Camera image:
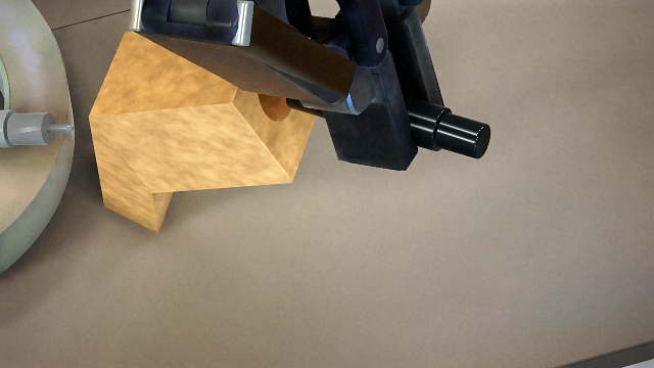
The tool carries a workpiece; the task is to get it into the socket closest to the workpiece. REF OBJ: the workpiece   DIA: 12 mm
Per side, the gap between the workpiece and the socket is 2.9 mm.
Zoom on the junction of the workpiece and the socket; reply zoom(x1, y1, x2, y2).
zoom(230, 0, 450, 220)
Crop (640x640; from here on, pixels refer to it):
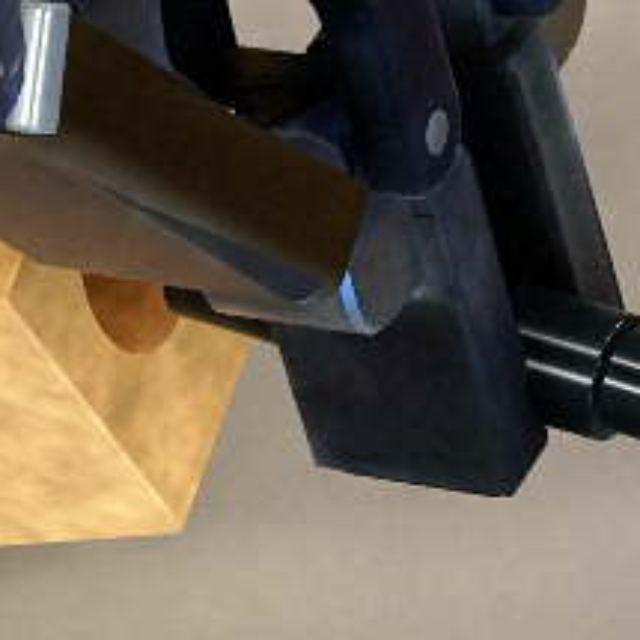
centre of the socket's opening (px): x=133, y=259
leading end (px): x=192, y=253
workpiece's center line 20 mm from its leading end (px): x=382, y=308
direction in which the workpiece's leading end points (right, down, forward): [-0.88, -0.27, 0.40]
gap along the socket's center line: 7 mm
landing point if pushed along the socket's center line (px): x=133, y=259
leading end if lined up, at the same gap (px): x=191, y=253
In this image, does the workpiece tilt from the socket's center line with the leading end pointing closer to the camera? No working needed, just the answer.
yes
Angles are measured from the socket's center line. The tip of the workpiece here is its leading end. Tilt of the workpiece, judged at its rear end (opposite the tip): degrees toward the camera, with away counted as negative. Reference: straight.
-6.3°
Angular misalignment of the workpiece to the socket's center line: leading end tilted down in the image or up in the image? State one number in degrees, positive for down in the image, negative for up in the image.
-19.7
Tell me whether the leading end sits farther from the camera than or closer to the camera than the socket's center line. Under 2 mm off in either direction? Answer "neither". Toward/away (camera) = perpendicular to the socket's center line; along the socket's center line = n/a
neither
